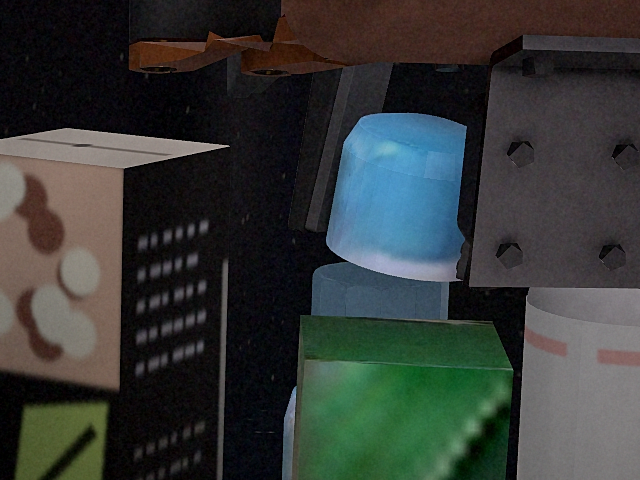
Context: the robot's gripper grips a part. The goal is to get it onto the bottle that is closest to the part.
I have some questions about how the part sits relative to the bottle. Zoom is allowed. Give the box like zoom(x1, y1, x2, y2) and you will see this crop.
zoom(230, 30, 550, 350)
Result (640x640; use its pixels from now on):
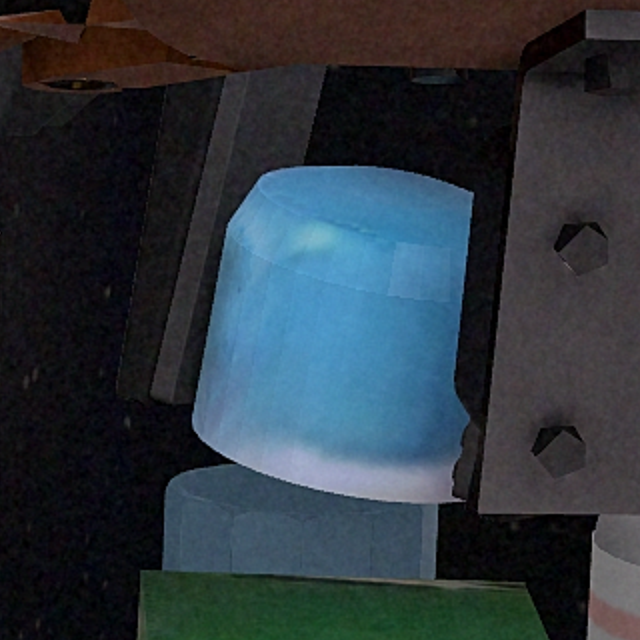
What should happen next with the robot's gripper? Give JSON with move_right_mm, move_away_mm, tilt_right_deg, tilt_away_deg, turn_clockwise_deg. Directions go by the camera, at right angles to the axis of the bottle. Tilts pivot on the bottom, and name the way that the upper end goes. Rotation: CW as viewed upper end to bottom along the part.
{"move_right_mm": -5.6, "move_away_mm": 3.0, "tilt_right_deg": -8, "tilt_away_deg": 7, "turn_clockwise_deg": 0}
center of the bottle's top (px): (302, 487)
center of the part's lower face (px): (350, 446)
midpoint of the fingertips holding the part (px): (341, 445)
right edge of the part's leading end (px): (509, 473)
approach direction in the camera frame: [-0.03, 0.98, 0.18]
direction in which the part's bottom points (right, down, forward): [-0.16, 0.94, 0.29]
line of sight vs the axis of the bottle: 79°
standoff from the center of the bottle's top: 5.8 mm
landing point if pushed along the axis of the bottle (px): (348, 494)
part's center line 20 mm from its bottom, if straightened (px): (357, 282)
